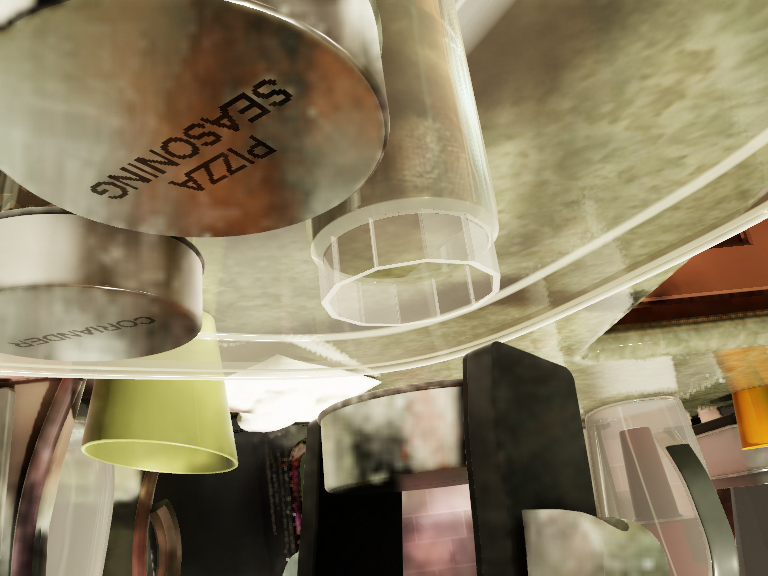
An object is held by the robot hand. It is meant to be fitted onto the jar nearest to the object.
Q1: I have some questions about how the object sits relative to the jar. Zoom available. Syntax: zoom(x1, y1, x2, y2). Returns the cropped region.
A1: zoom(200, 210, 530, 540)
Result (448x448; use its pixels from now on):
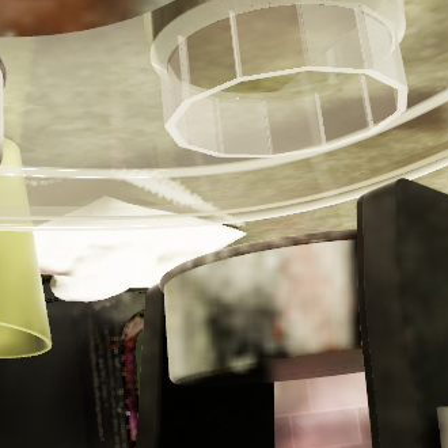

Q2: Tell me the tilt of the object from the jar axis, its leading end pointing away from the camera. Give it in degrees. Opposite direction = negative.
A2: +1

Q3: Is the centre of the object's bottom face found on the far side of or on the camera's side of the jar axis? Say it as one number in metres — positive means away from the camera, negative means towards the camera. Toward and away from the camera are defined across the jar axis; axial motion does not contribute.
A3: +0.0021

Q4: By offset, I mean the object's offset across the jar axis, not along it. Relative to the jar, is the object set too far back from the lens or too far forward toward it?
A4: Too far back from the lens, 2.1 mm.
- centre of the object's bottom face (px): (312, 266)
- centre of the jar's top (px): (287, 118)
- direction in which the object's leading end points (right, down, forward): [-0.10, -0.92, 0.38]

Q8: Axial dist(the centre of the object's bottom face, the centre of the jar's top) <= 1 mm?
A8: no
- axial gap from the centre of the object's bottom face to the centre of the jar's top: 0.0227 m
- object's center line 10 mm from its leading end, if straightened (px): (322, 337)
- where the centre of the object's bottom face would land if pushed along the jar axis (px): (291, 122)
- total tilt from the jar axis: 1°
